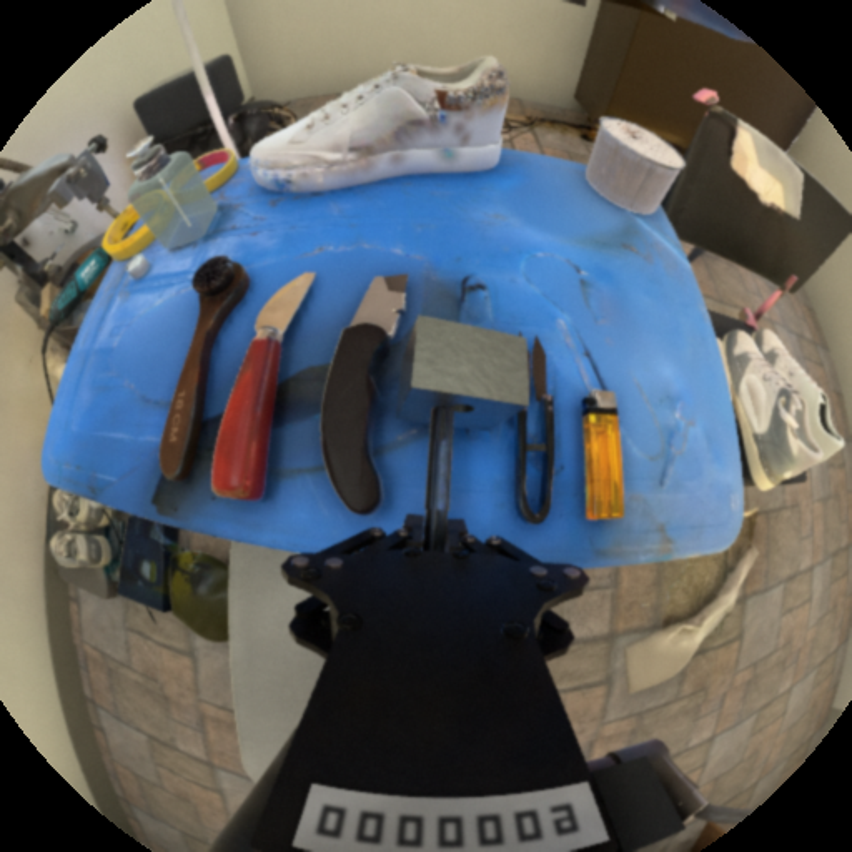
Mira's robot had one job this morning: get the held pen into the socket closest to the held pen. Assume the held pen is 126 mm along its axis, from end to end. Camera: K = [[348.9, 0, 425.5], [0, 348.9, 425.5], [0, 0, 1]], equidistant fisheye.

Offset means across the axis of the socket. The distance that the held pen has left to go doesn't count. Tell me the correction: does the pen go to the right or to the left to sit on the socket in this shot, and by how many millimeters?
To the right, 9.4 millimeters
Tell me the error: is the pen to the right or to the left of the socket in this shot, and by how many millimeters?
To the left, 9.4 millimeters
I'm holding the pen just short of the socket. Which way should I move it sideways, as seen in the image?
Right.
